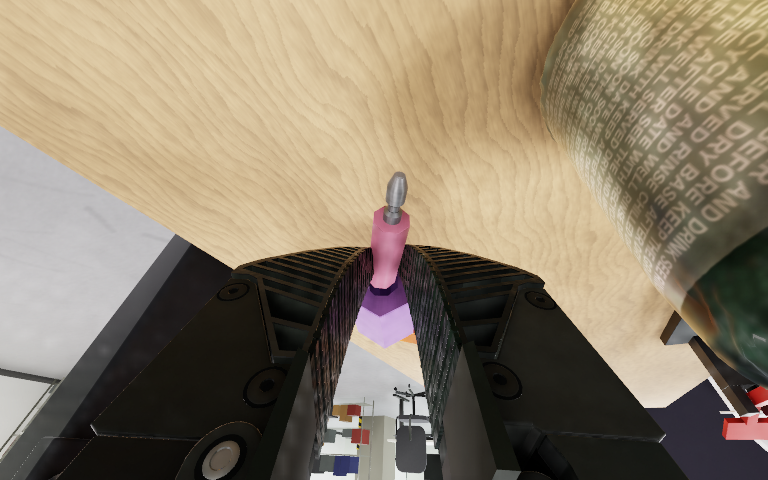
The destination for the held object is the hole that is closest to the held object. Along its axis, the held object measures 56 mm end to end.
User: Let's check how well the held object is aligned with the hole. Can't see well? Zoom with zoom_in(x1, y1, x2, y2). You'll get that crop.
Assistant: zoom_in(320, 190, 460, 330)
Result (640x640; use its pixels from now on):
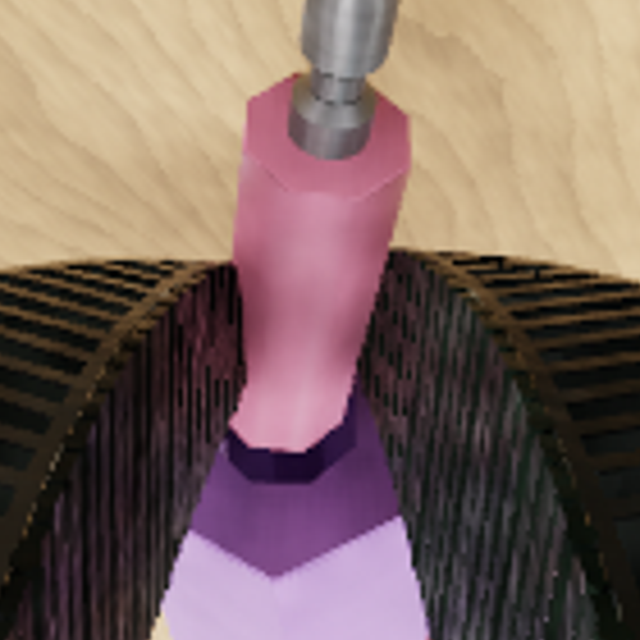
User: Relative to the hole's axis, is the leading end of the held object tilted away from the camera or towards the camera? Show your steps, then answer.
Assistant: Leading end at (280, 394)
30 mm back along its center line: (315, 201)
If it were straight, that would be at (256, 182)
The difference has a component of 21.7 px towards the camera
At about 9.53 px/mm, that's 21.7 / 9.53 = 2.3 mm
Its back end leans asin(2.3 / 30) = 4° that way, so its leading end points away from the camera
=> Away
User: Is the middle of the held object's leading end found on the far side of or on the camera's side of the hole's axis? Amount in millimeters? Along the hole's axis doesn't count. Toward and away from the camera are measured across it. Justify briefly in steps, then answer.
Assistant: Leading end at (280, 394), hole at (284, 419)
Gap along the axis ≈ 4.0 mm
Pushed straight in, it lands at (282, 416)
Its miss has a component of 2.9 px away from the camera
Scale that way ≈ 8.67 px/mm
Offset = 2.9 / 8.67 = 0.3 mm
=> 0.3 mm to the far side
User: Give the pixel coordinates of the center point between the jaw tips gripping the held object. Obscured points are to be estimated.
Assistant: (295, 283)
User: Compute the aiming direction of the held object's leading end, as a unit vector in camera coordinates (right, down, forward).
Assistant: [-0.10, 0.60, 0.79]
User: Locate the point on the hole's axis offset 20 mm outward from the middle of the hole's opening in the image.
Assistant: (270, 295)
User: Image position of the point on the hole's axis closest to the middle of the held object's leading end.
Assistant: (282, 397)
